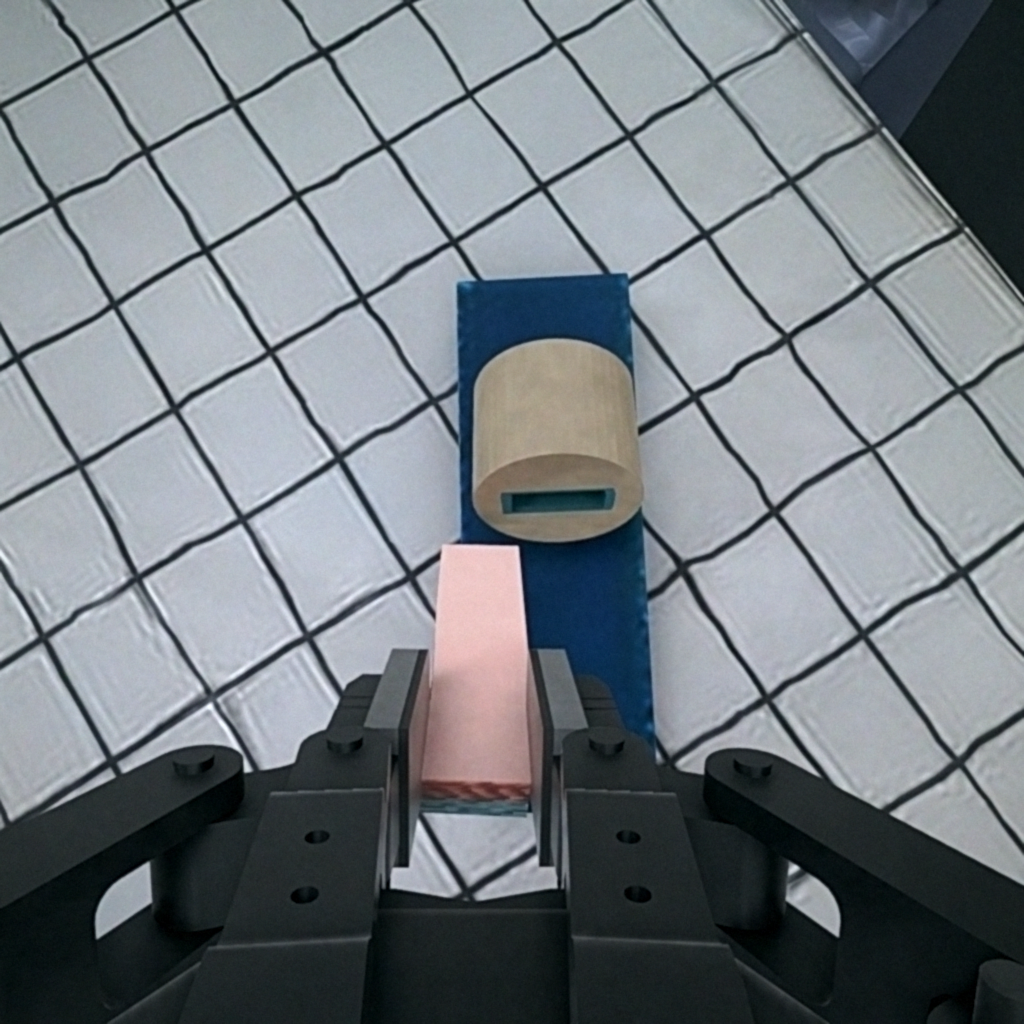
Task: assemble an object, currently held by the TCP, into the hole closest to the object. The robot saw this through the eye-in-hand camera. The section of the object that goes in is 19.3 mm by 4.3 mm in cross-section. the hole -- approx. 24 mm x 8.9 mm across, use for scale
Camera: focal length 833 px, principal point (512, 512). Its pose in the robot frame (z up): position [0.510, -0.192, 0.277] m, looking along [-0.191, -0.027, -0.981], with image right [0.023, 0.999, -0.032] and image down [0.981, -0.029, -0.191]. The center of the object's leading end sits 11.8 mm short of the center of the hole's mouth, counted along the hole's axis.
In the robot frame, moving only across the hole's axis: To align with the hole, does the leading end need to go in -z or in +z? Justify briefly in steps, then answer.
Move right ≈ 19.6 mm, along [0.01, 1.00, -0.02]
Move away from the camera ≈ -3.6 mm, along [0.34, -0.02, -0.94]
z: 19.6 × -0.02 + -3.6 × -0.94 = 3.0 mm
So: +z
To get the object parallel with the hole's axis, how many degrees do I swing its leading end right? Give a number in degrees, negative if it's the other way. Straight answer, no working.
1
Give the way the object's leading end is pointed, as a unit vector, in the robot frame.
[-0.69, -0.03, -0.73]
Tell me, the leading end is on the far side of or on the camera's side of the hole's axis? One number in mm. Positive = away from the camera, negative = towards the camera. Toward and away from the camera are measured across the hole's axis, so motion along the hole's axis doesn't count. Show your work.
Leading end at (480, 550), hole at (558, 501)
Gap along the axis ≈ 11.8 mm
Pushed straight in, it lands at (481, 510)
Its miss has a component of 7.4 px away from the camera
Scale that way ≈ 2.04 px/mm
Offset = 7.4 / 2.04 = 3.6 mm
So: 3.6
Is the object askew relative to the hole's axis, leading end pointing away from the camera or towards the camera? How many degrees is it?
away, 27 deg
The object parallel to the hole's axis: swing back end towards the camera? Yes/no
no
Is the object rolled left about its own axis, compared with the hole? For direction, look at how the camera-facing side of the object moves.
no
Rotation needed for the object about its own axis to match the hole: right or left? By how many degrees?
left, 6 deg
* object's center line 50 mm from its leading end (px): (478, 695)
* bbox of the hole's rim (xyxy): [509, 490, 606, 512]
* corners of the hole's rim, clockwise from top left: (509, 493), (606, 490), (605, 508), (511, 512)
